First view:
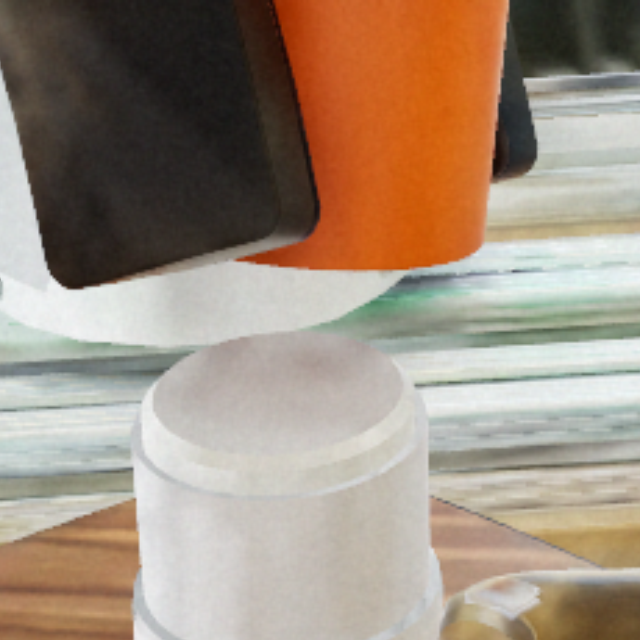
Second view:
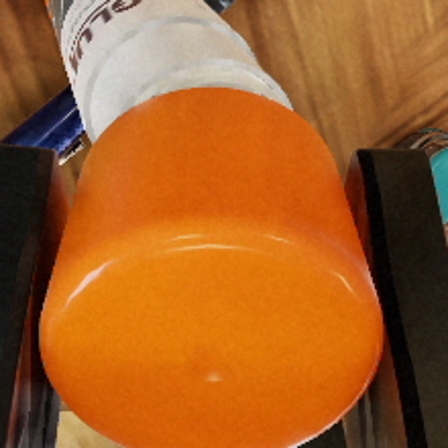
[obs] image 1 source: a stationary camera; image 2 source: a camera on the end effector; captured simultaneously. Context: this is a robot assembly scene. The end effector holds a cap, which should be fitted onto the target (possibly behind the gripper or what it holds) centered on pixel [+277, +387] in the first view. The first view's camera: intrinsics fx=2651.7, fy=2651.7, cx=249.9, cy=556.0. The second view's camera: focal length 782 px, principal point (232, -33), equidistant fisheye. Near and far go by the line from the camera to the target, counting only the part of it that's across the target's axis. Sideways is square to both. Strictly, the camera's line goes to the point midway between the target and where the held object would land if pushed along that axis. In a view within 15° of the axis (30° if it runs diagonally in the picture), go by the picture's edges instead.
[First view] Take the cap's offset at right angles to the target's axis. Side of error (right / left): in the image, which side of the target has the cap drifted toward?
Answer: Right

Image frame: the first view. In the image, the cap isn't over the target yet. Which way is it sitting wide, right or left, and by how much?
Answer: Right, 3.6 mm

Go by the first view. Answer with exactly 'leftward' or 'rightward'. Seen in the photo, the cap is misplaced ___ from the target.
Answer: rightward

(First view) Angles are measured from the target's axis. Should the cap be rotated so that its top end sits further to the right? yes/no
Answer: no

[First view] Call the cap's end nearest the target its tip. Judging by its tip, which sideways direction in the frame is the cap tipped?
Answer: Left

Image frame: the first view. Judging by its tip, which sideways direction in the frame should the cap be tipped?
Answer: Right

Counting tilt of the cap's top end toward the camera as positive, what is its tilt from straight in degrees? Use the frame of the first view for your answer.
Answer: -12.9°

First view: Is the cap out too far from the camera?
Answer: Yes
